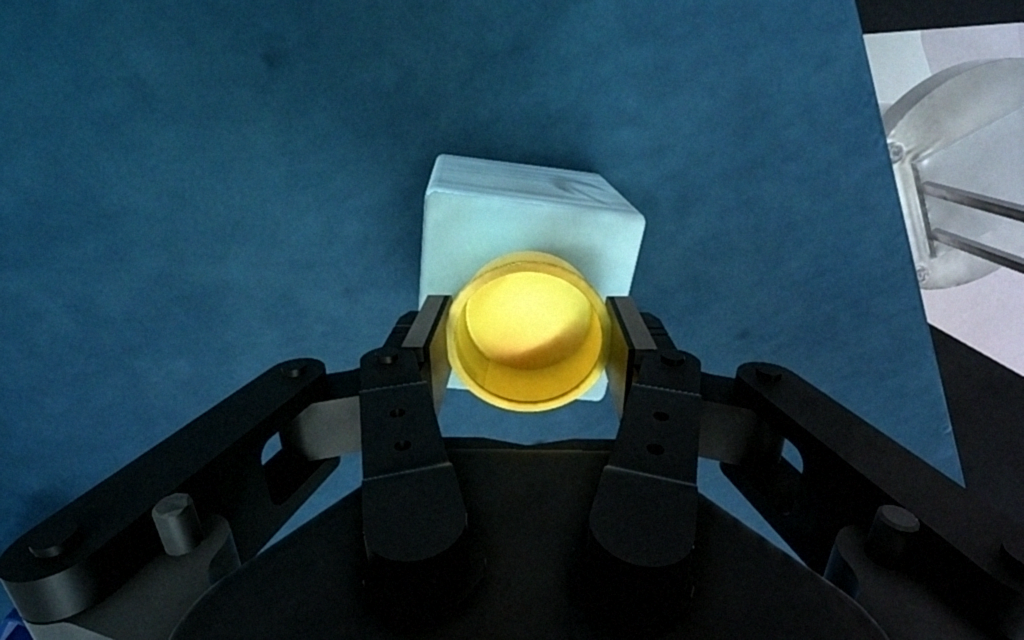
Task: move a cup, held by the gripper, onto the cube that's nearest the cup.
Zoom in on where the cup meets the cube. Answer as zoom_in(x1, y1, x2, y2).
zoom_in(330, 80, 780, 530)
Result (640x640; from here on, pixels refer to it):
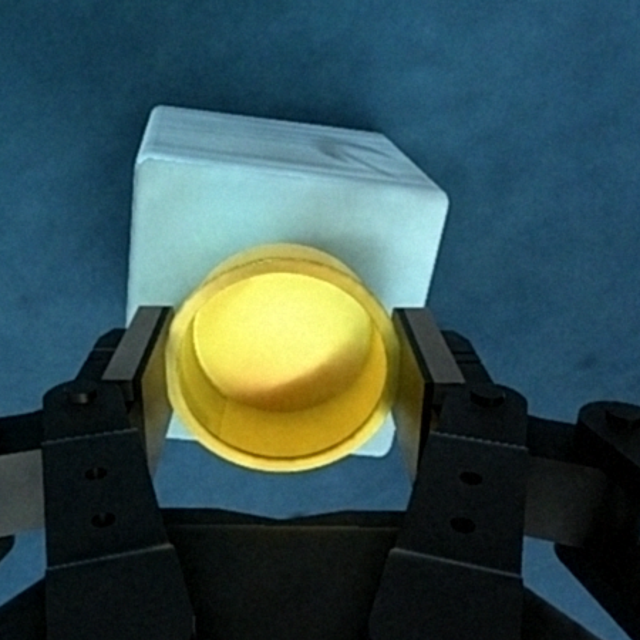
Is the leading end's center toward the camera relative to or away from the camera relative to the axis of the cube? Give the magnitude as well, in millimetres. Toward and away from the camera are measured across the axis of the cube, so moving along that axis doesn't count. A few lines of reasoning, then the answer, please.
Leading end at (281, 332), cube at (276, 324)
Gap along the axis ≈ 11.9 mm
Pushed straight on, it lands at (276, 311)
Its miss has a component of 12.7 px toward the camera
Scale that way ≈ 3.89 px/mm
Offset = 12.7 / 3.89 = 3.3 mm
Answer: toward, 3.3 mm
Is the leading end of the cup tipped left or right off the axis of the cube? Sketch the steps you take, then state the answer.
Leading end at (281, 332)
10 mm back along its center line: (281, 353)
If it were straight, that would be at (286, 353)
The difference has a component of 4.5 px left
At about 4.84 px/mm, that's 4.5 / 4.84 = 0.9 mm
Its tail end leans asin(0.9 / 10) = 5° that way, so its leading end points right
Answer: right
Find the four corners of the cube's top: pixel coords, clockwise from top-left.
(137, 156), (454, 194), (388, 459), (119, 439)
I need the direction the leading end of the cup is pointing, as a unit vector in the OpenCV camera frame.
[0.03, -0.43, 0.90]
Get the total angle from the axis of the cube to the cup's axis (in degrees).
6 deg
